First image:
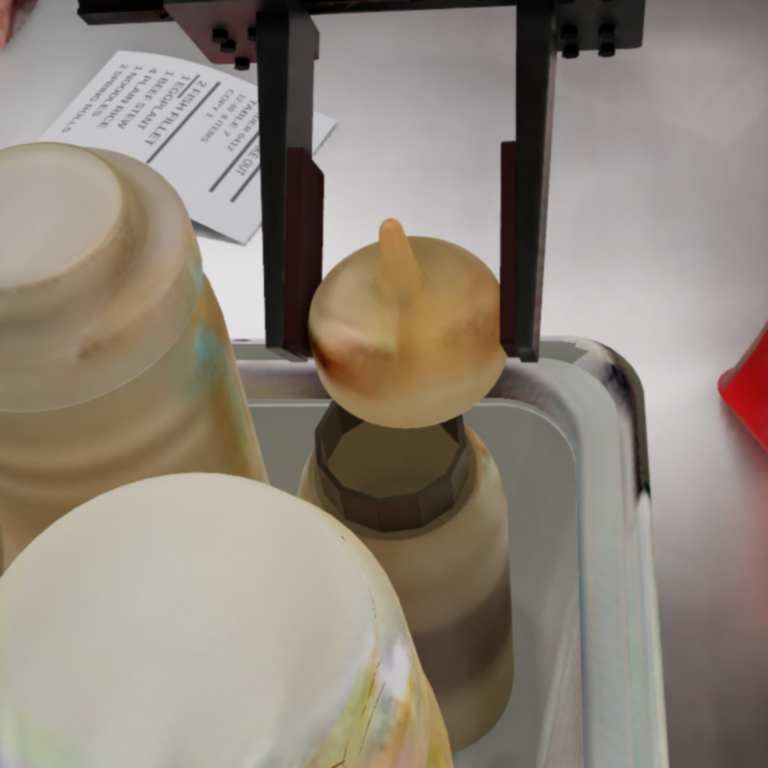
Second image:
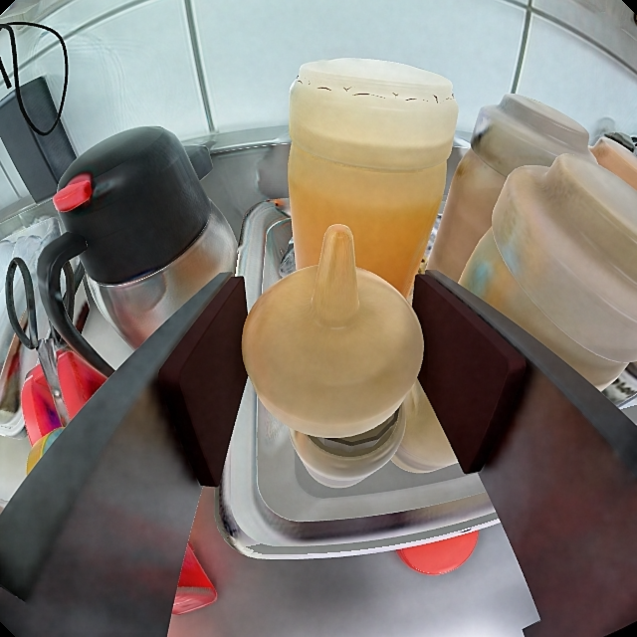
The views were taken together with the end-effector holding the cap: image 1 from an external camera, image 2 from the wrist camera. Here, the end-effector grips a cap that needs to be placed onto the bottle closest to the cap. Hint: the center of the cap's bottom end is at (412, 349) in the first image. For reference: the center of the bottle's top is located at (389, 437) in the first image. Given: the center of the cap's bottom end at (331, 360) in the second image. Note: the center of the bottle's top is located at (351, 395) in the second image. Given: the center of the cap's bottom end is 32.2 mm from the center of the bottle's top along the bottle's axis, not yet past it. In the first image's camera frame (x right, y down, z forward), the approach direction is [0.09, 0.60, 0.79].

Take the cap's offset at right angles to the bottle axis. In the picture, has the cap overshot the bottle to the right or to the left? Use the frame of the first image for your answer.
It has overshot to the right.
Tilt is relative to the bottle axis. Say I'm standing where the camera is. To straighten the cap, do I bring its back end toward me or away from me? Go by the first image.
Away
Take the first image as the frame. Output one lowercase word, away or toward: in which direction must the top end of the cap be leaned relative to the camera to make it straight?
away
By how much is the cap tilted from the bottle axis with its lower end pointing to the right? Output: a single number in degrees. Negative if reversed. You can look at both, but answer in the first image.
2
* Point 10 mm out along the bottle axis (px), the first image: (386, 413)
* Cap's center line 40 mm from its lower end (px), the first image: (390, 227)
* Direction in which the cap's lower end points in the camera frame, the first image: [0.12, 0.57, 0.81]
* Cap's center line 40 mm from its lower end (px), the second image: (338, 234)
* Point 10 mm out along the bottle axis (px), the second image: (354, 385)
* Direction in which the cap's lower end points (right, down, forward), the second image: [0.01, 0.60, 0.80]
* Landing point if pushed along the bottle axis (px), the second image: (330, 400)
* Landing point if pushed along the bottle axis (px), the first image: (422, 433)
